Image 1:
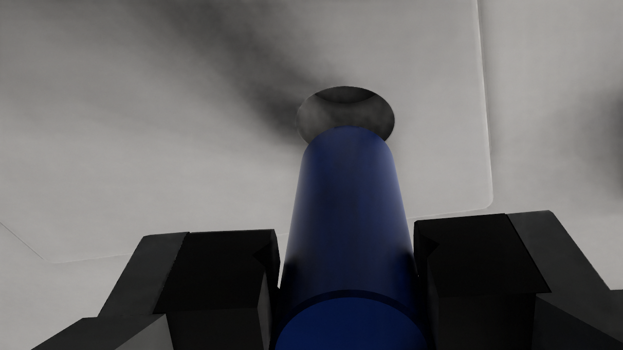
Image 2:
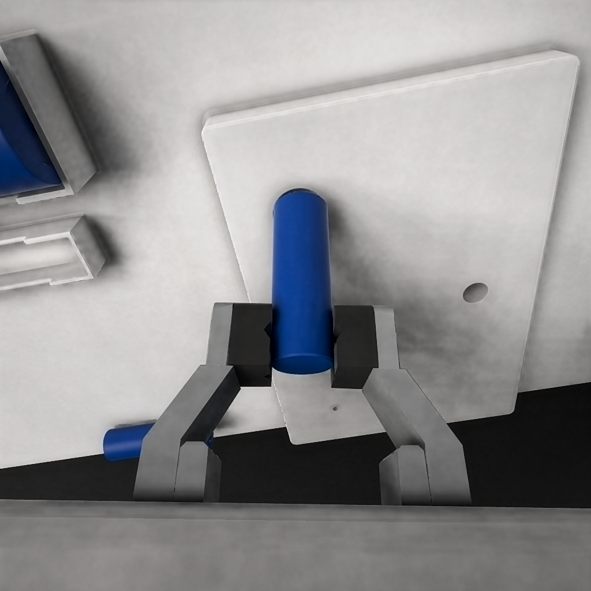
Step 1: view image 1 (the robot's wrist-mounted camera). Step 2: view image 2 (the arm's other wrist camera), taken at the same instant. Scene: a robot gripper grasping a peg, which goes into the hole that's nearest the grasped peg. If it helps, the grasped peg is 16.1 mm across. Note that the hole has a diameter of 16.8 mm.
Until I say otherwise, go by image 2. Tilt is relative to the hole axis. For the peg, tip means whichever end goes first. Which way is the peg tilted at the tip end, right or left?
Right
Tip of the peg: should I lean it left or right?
Left.
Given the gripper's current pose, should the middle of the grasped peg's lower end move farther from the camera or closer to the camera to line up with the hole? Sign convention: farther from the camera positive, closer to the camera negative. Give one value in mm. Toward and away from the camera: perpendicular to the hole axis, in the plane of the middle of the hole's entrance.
4.8
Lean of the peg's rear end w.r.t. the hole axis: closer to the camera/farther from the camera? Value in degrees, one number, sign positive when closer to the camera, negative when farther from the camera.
-26.9
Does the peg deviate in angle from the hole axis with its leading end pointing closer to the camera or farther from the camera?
Closer
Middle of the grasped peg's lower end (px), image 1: [347, 168]
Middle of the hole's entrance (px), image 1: [344, 123]
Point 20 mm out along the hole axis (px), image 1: [344, 217]
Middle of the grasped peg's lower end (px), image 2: [300, 208]
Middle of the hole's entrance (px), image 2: [299, 213]
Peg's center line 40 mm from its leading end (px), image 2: [302, 332]
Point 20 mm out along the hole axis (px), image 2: [303, 244]
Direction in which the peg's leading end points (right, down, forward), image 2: [-0.01, -0.89, 0.45]
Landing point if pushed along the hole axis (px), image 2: [299, 199]
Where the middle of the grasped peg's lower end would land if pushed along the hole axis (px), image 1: [347, 142]
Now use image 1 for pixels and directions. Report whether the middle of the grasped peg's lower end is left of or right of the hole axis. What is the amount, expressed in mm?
Right, 0.5 mm
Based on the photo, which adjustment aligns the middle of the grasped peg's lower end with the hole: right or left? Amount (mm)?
Left, 0.5 mm
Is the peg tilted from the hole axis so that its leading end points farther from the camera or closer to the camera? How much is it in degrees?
Farther, 27.4°
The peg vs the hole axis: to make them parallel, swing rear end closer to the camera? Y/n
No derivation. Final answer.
No
